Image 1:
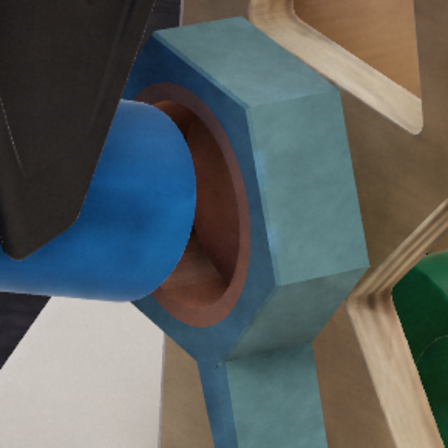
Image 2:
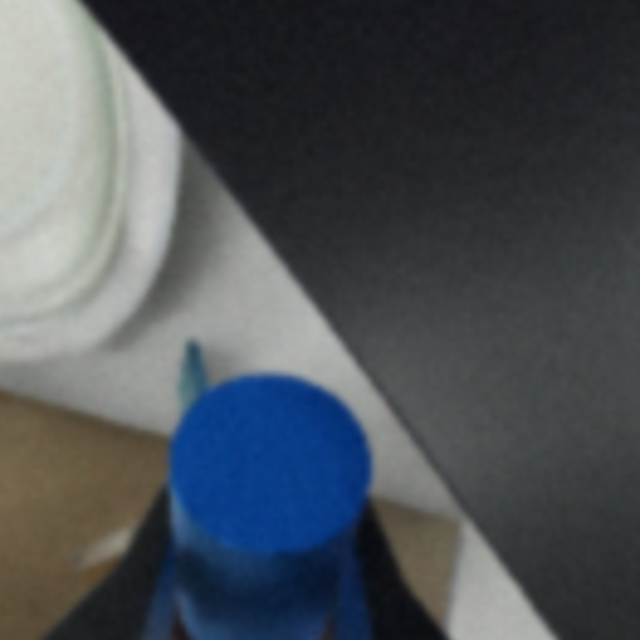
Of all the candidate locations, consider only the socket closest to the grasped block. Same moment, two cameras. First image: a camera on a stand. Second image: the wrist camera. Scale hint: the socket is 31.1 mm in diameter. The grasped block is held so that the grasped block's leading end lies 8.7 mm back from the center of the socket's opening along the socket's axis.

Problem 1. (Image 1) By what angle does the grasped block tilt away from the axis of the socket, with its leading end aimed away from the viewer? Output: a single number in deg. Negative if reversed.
+13
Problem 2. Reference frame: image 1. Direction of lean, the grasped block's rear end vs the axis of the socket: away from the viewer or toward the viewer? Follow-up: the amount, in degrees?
13° toward
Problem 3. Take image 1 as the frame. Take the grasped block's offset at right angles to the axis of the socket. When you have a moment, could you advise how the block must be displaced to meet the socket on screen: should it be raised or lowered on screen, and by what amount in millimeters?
Lowered, 1.9 mm
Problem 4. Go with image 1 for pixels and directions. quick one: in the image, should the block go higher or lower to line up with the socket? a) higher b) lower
b
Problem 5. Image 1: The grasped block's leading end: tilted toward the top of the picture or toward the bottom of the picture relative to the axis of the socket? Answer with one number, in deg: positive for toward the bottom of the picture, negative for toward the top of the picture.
+14
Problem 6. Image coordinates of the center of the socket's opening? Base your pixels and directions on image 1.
(181,205)
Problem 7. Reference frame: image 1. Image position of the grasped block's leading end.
(129,202)
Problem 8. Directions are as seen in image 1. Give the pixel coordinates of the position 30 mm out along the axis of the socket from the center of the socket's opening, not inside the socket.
(4,240)
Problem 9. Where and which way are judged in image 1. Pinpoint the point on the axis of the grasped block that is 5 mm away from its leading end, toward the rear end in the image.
(103,199)
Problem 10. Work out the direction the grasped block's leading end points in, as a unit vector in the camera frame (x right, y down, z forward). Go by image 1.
[0.69, 0.08, 0.72]
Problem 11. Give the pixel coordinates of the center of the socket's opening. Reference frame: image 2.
(245,614)
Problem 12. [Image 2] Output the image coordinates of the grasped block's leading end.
(255,597)
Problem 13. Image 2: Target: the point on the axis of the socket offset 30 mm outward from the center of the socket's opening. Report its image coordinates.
(279,521)
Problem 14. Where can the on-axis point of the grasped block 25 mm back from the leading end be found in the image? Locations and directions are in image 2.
(261,549)
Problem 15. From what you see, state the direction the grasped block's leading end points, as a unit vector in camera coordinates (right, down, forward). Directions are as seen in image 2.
[-0.06, 0.38, 0.92]
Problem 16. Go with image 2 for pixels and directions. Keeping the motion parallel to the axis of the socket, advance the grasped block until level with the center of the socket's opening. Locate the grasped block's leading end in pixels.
(246,622)
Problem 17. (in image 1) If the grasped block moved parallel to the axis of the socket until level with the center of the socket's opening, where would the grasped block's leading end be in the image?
(179,192)
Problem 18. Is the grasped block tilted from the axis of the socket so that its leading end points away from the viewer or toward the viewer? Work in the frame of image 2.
away
